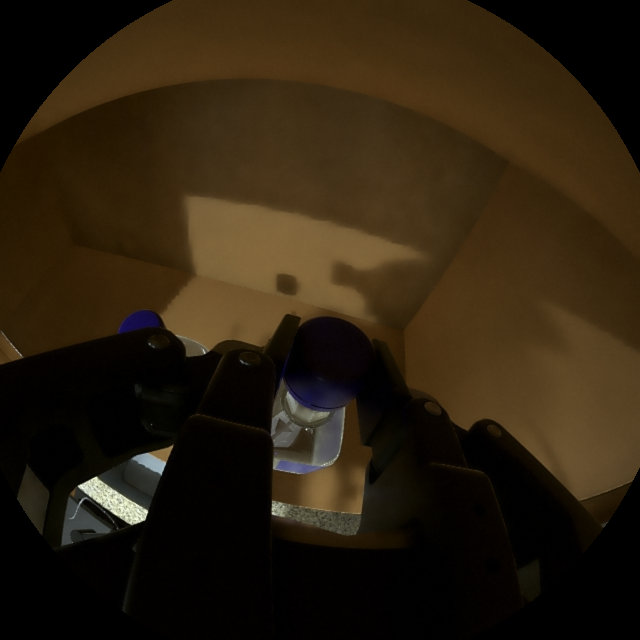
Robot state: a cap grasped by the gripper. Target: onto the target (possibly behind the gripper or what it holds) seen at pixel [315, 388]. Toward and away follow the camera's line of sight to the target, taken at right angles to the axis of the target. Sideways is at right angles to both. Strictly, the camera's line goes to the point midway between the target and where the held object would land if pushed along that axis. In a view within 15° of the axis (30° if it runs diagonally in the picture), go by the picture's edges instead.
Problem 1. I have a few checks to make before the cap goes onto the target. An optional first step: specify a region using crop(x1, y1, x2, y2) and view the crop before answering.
crop(230, 310, 380, 460)
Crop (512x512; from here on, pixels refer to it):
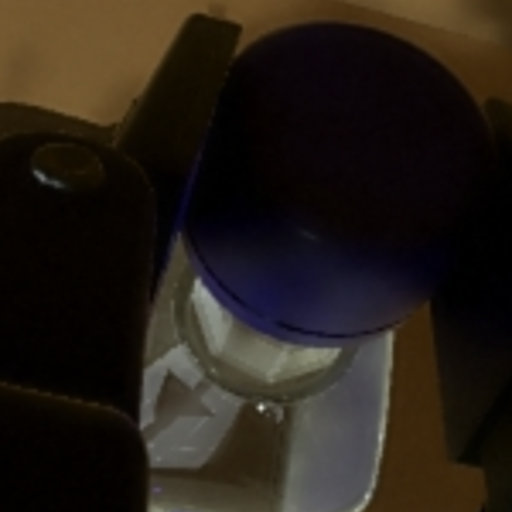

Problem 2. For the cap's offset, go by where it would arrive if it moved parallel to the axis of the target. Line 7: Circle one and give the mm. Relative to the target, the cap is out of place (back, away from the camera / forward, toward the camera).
Forward, toward the camera, 6 mm

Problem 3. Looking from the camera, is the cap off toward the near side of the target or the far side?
Near side

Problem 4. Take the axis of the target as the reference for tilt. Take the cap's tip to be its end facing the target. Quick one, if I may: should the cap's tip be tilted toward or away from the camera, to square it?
Away

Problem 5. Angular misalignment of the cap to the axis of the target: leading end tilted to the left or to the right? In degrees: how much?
1° left
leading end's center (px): (313, 223)
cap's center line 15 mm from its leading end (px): (352, 149)
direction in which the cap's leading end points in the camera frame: [-0.26, 0.67, 0.70]
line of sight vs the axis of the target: 25°
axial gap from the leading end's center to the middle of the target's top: 25 mm
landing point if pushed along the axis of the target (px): (275, 299)
